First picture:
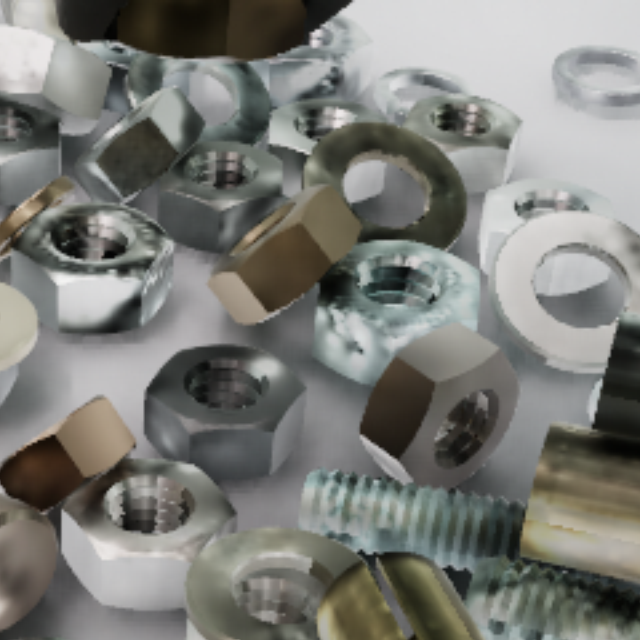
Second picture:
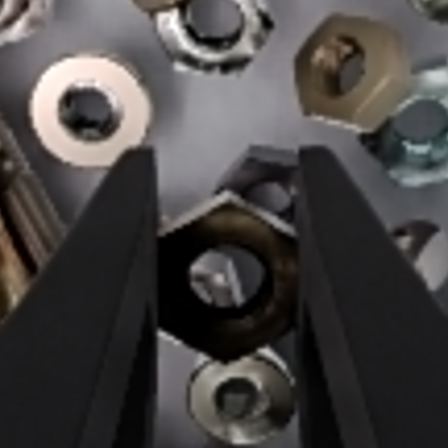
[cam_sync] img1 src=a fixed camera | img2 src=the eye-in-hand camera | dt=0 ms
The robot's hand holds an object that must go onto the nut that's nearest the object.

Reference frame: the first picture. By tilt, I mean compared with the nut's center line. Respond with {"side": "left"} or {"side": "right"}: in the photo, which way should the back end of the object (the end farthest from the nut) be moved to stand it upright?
{"side": "left"}
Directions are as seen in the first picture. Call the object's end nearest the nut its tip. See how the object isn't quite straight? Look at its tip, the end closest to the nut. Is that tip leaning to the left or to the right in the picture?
Left
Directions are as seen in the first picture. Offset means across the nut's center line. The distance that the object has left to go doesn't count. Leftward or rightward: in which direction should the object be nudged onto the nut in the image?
Rightward
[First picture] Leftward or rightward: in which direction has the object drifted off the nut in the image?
Leftward
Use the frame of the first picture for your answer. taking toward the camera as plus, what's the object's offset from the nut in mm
-4.3 mm
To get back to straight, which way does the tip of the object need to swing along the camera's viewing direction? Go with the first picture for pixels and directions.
Away from the camera
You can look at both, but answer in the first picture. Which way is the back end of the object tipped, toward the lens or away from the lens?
Away from the lens
